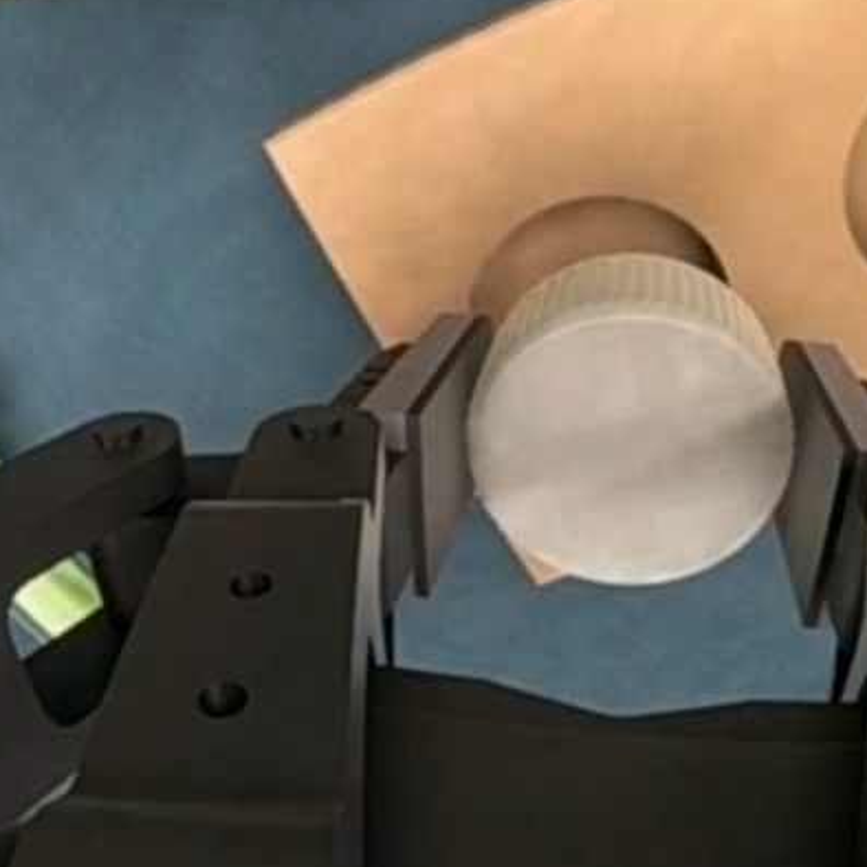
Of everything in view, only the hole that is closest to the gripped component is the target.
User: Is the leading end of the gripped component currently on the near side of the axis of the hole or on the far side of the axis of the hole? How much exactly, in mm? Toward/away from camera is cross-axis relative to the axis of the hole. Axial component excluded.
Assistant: 1.5 mm to the far side
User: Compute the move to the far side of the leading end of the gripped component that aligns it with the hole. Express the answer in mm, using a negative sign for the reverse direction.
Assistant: -1.5
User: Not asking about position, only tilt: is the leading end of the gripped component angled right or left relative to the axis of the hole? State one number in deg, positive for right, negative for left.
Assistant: +7
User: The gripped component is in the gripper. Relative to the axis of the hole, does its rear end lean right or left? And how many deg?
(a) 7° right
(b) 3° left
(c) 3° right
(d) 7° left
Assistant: d
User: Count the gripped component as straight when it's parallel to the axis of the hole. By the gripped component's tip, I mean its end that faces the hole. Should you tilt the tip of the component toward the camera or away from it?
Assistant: toward
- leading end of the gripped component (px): [631, 393]
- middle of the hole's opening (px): [601, 324]
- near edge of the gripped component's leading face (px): [602, 255]
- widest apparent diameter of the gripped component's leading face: 288 px
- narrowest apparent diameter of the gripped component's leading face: 259 px
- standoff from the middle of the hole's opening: 19.9 mm
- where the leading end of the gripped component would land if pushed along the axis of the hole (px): [615, 329]
